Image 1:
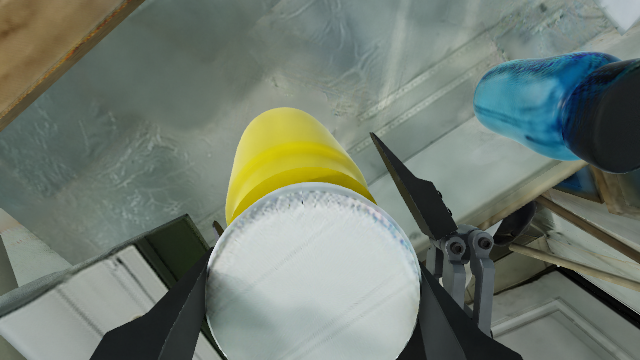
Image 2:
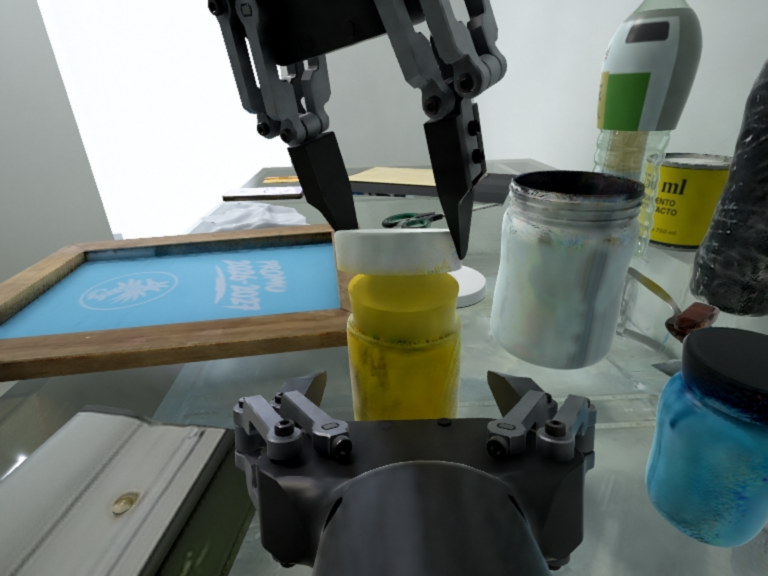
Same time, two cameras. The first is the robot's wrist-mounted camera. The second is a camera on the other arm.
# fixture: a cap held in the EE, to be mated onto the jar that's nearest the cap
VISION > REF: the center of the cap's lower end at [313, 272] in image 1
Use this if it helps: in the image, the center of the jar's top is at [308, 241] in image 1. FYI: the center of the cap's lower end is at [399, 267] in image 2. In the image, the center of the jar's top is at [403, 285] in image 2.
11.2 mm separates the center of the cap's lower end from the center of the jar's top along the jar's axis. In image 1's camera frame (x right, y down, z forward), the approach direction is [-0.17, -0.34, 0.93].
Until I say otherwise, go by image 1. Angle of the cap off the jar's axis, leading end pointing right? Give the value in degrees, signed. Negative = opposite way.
4

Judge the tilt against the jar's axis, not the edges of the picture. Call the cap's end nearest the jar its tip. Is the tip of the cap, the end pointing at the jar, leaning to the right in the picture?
Yes

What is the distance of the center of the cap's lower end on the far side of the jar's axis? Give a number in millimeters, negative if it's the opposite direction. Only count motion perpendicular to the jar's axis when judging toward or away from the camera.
4.3

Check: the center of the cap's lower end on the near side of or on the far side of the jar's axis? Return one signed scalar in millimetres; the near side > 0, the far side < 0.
-4.3

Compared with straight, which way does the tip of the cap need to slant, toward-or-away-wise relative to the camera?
Toward the camera
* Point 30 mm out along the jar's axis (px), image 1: [324, 301]
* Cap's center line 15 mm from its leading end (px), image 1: [314, 293]
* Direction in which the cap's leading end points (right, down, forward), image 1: [-0.04, -0.10, 0.99]
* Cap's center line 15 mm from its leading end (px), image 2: [399, 234]
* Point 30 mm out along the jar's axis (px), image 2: [403, 225]
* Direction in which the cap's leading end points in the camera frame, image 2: [0.01, 0.99, 0.17]
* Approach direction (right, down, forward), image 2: [0.02, 0.90, 0.44]
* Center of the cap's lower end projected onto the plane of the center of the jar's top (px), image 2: [399, 288]
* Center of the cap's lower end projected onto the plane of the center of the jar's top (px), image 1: [308, 253]

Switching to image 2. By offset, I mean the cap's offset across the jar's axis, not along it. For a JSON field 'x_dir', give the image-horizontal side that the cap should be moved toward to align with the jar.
right

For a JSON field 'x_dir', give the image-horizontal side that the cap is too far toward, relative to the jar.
left

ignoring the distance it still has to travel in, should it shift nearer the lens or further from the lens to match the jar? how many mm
further from the lens, 4.0 mm

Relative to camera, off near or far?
Near
